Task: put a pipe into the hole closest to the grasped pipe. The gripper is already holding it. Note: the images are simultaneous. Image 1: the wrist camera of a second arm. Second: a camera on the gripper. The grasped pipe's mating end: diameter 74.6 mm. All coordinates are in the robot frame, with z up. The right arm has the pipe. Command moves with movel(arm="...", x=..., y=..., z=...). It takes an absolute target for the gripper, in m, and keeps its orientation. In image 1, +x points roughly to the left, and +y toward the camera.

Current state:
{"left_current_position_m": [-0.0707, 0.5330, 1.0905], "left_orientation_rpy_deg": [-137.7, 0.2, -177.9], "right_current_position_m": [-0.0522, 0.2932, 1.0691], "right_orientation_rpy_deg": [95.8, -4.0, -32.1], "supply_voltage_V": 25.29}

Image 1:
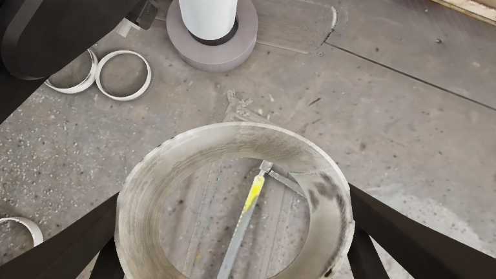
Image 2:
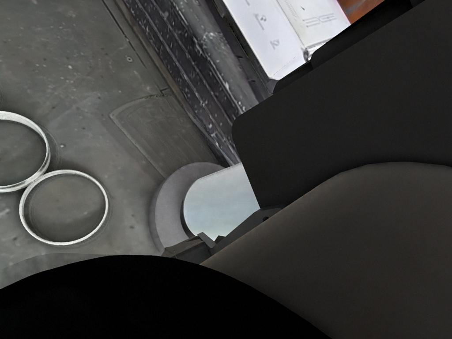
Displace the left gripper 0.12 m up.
movel(arm="left", x=-0.0707, y=0.5330, z=1.2105)
